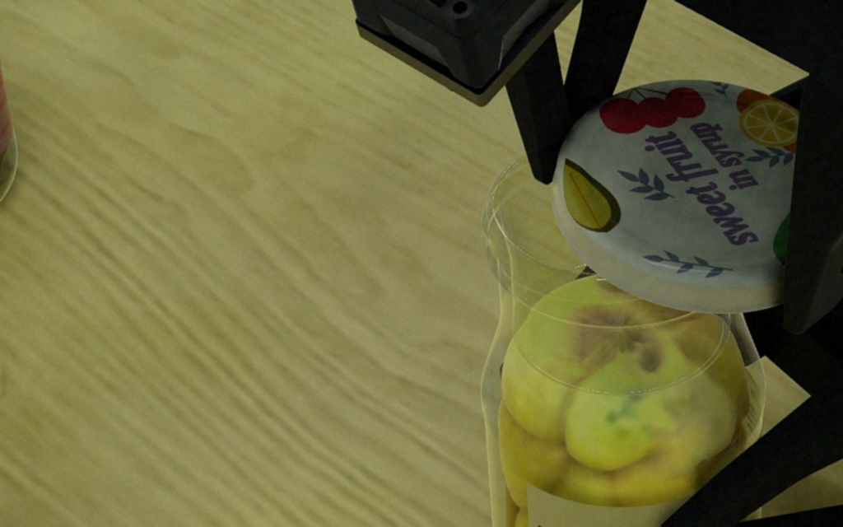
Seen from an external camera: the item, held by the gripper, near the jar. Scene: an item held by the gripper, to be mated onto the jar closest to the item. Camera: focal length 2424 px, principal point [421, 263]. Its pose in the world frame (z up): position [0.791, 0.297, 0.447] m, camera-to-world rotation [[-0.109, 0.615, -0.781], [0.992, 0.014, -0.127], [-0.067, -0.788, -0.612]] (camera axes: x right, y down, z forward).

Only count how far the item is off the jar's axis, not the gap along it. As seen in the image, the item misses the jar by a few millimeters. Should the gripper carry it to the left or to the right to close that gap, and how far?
To the left, 16.7 mm

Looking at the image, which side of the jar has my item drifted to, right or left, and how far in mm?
Right, 16.7 mm

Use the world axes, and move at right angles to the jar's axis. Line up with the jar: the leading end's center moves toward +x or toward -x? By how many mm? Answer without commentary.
-x, 13.6 mm

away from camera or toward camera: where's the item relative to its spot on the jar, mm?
toward camera, 14.2 mm

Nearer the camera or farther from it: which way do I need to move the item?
Farther from it.

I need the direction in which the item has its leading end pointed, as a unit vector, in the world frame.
[-0.12, -0.13, -0.98]

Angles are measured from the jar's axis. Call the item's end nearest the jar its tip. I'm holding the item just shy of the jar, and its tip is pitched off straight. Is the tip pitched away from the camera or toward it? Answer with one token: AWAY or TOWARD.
AWAY

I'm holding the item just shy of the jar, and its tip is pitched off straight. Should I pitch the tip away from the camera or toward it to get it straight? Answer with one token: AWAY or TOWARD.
TOWARD

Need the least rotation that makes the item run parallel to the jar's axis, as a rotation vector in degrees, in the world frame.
[7, -7, 0]

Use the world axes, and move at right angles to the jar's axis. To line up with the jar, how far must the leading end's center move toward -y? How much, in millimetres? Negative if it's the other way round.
17.3

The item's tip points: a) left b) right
a

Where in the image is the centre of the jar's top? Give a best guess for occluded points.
[617, 197]

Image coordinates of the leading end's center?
[701, 206]

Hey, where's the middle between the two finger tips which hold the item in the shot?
[680, 242]

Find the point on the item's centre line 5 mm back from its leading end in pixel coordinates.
[704, 187]

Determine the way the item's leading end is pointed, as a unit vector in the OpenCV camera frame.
[-0.05, 0.70, 0.71]

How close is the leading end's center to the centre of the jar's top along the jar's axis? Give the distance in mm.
8.2 mm

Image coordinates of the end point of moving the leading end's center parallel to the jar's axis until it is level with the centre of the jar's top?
[701, 239]

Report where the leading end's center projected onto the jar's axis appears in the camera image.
[617, 165]

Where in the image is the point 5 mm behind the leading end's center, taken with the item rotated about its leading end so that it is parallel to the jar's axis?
[701, 185]

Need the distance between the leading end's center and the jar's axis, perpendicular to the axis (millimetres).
22.0 mm
